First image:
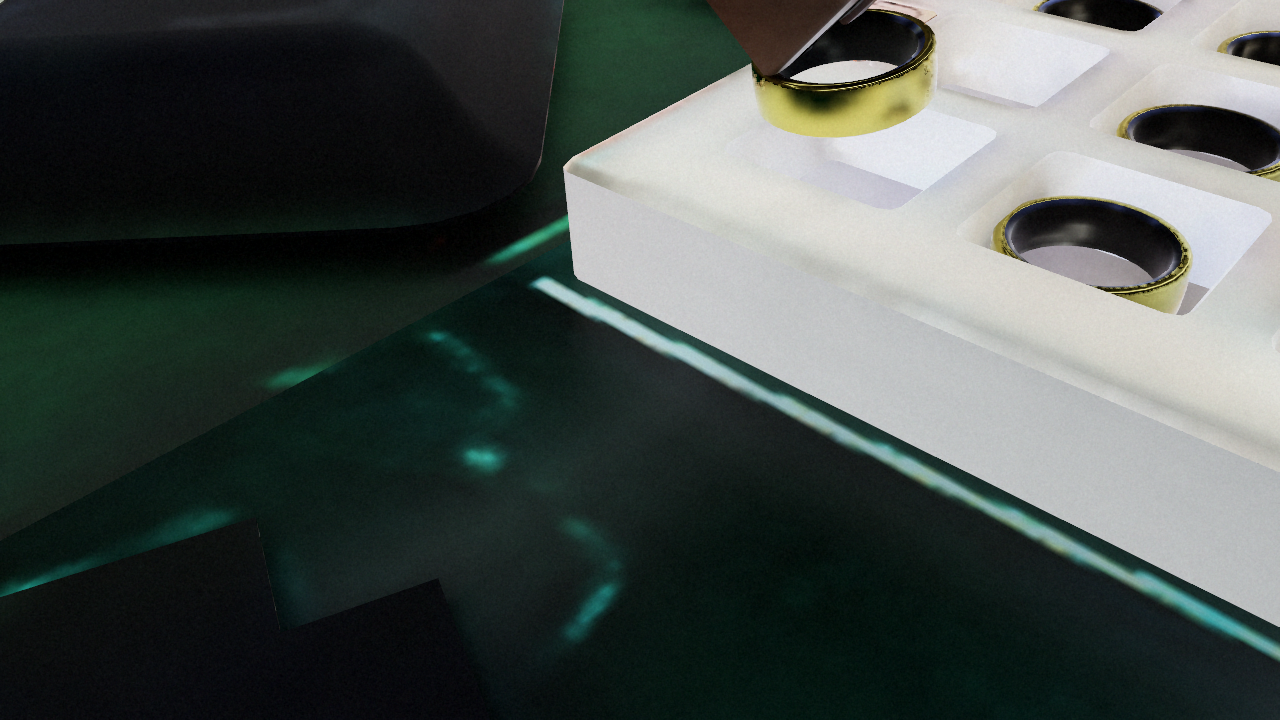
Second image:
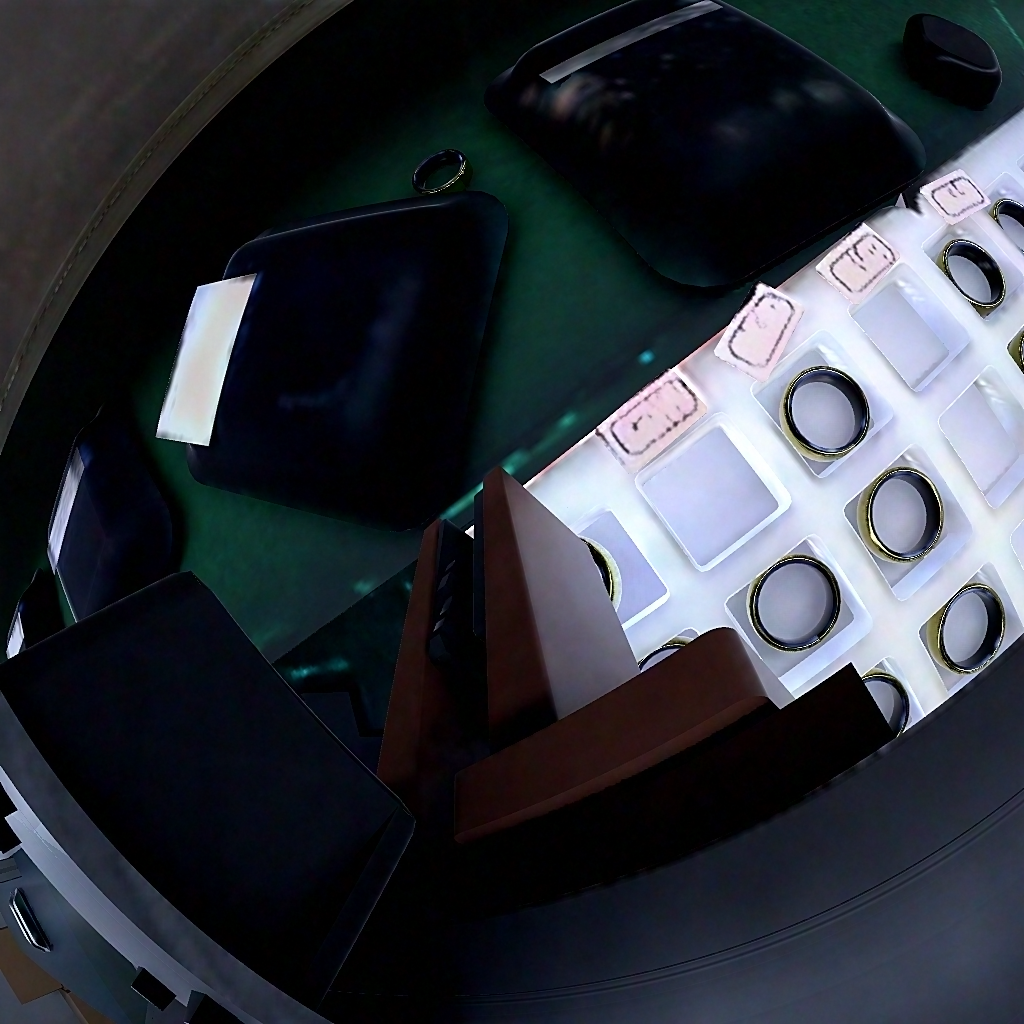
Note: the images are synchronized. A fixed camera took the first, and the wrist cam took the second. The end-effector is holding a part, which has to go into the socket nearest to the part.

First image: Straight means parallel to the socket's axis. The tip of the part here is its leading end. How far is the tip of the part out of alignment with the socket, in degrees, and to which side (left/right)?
6.7 degrees, right

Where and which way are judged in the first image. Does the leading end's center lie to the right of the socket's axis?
No

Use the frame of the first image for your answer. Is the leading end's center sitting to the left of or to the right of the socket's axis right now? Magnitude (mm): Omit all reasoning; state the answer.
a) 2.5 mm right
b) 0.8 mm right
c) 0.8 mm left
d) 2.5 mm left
d

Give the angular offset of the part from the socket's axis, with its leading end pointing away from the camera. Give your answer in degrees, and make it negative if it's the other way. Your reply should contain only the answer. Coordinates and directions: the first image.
3.0

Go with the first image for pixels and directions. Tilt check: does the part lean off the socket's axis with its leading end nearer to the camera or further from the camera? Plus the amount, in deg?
Further, 3.0 degrees

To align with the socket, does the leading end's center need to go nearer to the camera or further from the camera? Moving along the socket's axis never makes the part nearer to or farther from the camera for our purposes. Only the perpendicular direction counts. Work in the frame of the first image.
Further
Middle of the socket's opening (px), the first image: [860, 140]
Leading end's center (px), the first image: [844, 96]
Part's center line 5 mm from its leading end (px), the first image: [842, 60]
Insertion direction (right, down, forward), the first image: [0.05, 0.79, 0.62]
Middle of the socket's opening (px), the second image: [591, 581]
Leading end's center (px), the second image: [572, 587]
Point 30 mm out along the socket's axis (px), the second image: [559, 591]
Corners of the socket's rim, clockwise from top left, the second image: [515, 567], [604, 500], [672, 595], [577, 660]
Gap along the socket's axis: 7.3 mm
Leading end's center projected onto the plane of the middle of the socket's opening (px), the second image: [579, 585]
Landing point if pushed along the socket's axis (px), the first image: [841, 146]

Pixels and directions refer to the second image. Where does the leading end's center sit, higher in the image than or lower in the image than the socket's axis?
Lower

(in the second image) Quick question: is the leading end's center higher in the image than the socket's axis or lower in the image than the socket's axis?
Lower
